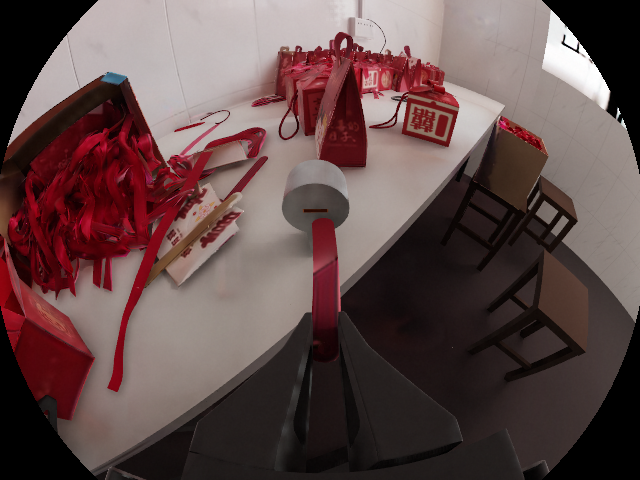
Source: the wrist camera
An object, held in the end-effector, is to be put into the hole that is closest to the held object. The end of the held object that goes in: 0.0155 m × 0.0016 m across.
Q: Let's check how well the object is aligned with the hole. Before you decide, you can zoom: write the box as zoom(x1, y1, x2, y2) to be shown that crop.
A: zoom(270, 200, 380, 310)
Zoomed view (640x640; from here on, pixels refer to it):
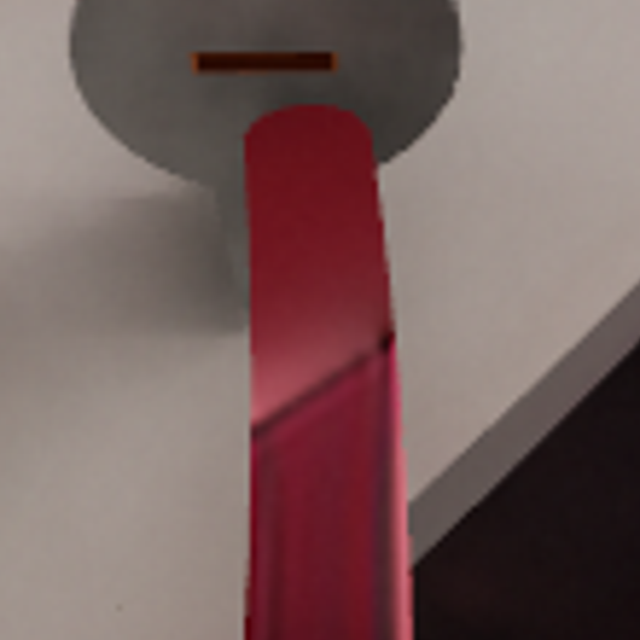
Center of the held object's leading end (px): (309, 108)
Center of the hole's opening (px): (264, 62)
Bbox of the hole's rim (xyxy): [196, 52, 332, 72]
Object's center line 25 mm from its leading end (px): (311, 271)
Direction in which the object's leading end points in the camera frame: [0.00, -0.77, 0.64]
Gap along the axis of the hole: 8.9 mm
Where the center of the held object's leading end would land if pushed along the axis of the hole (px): (308, 60)
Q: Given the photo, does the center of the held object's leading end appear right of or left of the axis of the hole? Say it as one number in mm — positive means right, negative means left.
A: 5.6
